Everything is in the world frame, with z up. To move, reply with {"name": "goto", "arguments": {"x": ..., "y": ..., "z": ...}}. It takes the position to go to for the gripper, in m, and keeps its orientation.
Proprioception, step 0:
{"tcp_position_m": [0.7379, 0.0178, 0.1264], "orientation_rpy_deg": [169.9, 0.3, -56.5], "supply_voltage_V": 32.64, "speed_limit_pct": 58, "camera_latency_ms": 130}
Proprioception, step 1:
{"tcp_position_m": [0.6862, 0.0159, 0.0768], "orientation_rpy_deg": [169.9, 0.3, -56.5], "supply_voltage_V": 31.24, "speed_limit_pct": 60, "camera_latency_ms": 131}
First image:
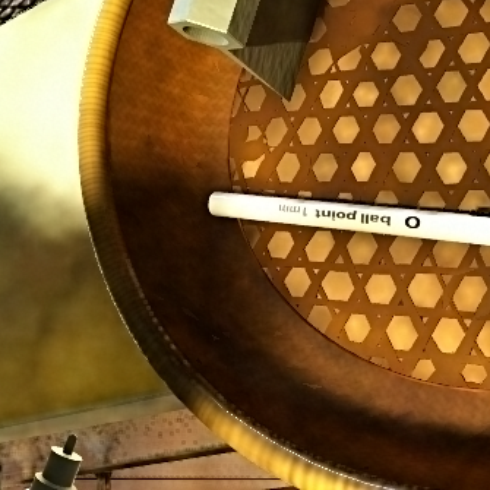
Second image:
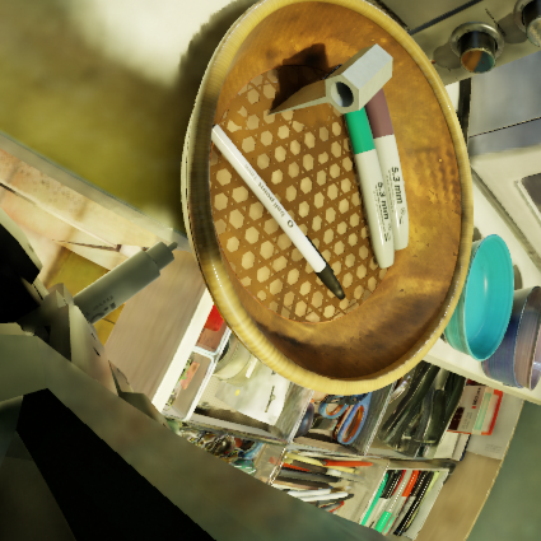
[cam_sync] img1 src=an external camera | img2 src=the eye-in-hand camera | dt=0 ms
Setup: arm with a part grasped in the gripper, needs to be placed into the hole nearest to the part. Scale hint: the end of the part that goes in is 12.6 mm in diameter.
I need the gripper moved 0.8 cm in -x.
{"name": "goto", "arguments": {"x": 0.6782, "y": 0.0159, "z": 0.0768}}
